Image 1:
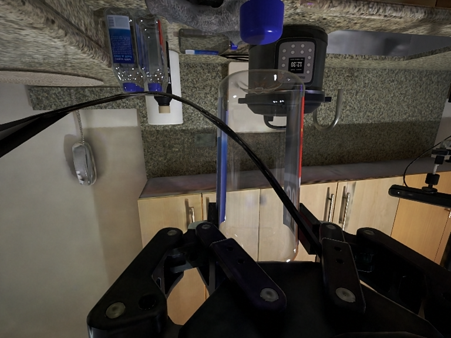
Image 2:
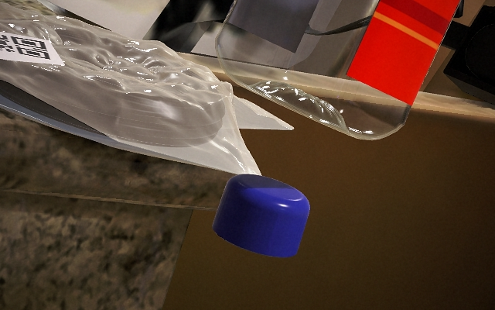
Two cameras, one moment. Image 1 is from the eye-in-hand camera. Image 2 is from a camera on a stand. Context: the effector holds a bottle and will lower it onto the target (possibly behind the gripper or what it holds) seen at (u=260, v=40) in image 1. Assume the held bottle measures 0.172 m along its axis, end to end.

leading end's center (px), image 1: (259, 81)
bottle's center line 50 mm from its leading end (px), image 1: (257, 146)
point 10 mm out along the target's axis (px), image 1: (260, 55)
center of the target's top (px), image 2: (271, 186)
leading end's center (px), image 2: (297, 111)
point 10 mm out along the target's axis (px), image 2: (280, 160)
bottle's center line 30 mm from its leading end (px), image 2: (333, 31)
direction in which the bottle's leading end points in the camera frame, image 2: [-0.41, 0.91, 0.05]
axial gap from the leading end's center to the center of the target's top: 28 mm
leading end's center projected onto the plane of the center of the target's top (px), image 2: (272, 186)
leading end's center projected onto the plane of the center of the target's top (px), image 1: (260, 39)

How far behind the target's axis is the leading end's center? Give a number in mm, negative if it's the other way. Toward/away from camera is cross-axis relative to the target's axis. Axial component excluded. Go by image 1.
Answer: -1

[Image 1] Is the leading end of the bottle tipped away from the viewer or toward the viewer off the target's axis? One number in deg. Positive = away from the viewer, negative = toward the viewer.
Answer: 13

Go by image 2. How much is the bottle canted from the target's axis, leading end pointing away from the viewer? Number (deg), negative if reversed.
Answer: -11

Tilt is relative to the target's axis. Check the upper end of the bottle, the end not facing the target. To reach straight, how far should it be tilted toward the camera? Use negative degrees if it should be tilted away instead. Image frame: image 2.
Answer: 11°
